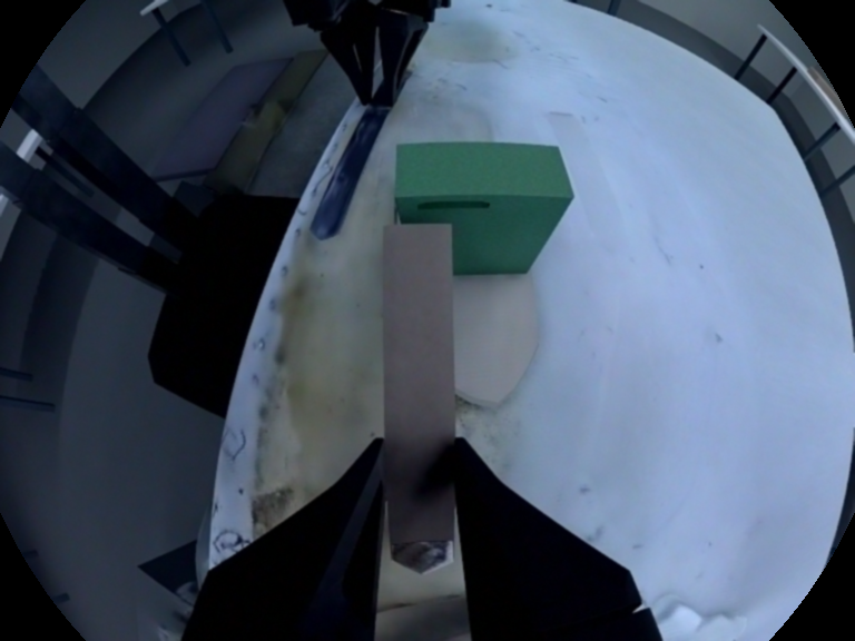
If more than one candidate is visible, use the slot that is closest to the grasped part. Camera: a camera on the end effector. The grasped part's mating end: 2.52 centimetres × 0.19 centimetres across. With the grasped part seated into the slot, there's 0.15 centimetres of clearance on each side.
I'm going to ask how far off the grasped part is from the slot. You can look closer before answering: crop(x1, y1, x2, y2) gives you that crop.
crop(200, 150, 570, 520)
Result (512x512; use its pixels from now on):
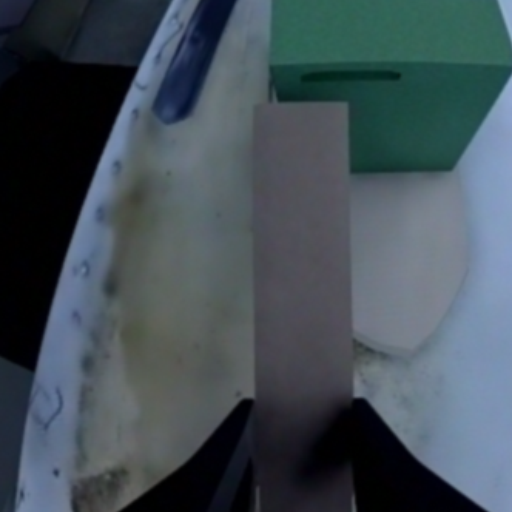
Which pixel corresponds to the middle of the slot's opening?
(350, 75)
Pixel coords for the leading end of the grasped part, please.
(300, 103)
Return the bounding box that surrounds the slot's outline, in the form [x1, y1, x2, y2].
[299, 70, 400, 82]
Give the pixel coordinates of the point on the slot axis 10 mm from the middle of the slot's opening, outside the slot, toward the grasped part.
(353, 105)
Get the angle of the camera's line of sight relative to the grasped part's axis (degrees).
66.9°
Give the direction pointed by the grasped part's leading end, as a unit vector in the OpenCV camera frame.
[-0.02, -0.99, 0.11]
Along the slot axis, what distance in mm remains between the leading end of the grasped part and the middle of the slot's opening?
9.1 mm
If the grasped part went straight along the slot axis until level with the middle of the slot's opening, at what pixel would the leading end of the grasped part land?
(300, 75)
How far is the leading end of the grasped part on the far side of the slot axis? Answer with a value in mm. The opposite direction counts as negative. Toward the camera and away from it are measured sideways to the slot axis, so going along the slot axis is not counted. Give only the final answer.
-1.1
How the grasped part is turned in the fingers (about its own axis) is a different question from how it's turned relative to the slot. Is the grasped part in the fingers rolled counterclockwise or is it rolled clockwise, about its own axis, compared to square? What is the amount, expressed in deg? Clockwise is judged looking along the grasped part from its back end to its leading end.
Counterclockwise, 1.2°
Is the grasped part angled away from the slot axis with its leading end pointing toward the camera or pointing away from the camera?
Toward
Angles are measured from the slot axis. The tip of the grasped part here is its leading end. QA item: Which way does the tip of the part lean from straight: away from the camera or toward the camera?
The tip leans 8.6° toward the camera.
